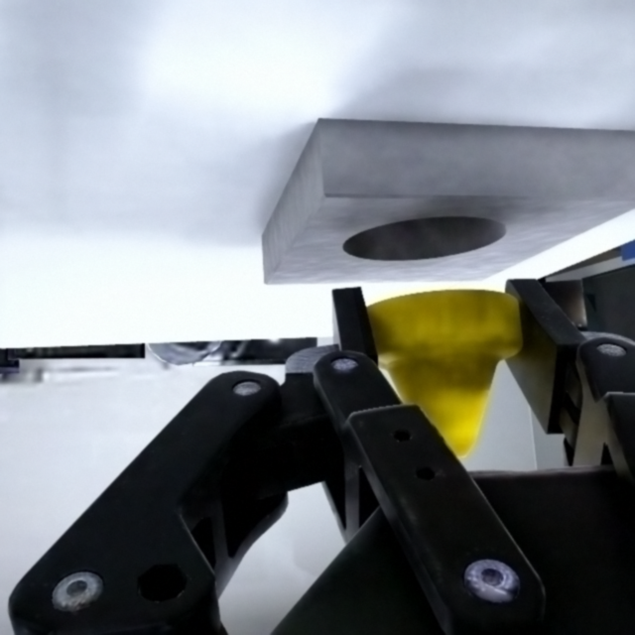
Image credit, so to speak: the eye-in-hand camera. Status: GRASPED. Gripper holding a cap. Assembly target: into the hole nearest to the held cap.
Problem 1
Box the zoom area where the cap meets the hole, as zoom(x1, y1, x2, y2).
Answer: zoom(255, 170, 635, 550)
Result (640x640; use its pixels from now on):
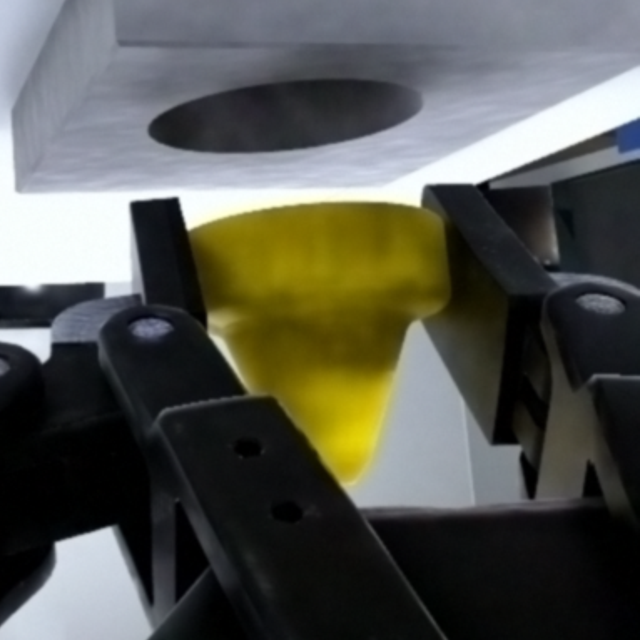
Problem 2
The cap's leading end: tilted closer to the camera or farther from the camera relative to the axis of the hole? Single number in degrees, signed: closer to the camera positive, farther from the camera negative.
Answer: -5
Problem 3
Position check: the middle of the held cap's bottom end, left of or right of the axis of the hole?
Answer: Right
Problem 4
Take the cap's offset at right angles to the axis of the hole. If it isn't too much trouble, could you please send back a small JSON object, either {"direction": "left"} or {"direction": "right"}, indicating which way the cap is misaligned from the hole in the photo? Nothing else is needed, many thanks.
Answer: {"direction": "right"}
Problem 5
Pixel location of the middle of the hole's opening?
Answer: (283, 120)
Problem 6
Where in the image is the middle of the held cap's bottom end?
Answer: (305, 236)
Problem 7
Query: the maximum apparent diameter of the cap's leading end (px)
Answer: 271 px
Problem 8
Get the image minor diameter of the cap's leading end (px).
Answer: 60 px
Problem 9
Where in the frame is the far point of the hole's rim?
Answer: (286, 150)
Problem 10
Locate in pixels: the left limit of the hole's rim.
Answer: (148, 134)
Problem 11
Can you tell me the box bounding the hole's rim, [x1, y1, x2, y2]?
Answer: [147, 78, 424, 153]
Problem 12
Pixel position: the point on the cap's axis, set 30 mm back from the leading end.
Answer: (324, 446)
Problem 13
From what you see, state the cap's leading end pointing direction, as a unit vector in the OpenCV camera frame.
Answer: [-0.05, -0.97, 0.23]
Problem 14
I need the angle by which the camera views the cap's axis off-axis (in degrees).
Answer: 77 deg
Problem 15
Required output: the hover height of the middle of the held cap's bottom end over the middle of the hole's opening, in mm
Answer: 17.4 mm
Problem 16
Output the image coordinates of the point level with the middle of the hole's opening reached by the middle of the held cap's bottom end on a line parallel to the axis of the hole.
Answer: (295, 119)
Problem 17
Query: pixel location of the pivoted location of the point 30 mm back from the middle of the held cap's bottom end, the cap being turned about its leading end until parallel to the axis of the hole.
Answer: (324, 447)
